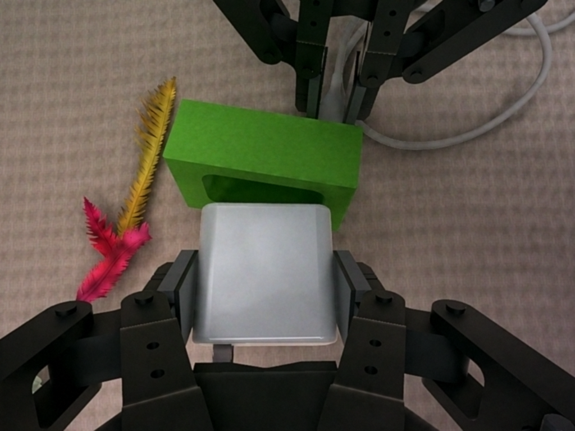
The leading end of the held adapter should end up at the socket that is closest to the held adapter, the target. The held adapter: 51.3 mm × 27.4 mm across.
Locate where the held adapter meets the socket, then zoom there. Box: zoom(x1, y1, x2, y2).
zoom(150, 150, 420, 420)
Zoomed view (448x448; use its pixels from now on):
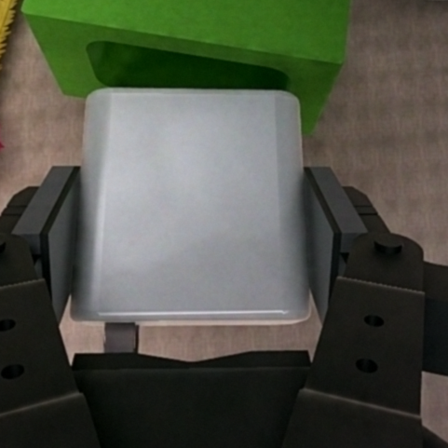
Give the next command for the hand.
Tilt the held adapter's rear end 10° left, pivoting on its leading end. Move the held adapter 2.6 mm left and 5.0 mm away from the camera. Then push it straight in.
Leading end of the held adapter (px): (193, 107)
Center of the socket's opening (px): (188, 80)
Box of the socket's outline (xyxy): [81, 36, 294, 117]
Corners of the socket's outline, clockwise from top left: (81, 36), (294, 71), (281, 117), (99, 87)
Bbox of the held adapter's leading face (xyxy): [83, 84, 302, 126]
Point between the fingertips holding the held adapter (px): (192, 209)
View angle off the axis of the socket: 65°
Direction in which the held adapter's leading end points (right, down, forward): [-0.01, -0.93, 0.36]
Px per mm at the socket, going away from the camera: 1.6
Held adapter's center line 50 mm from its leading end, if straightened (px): (152, 311)
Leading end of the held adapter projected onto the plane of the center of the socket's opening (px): (200, 74)
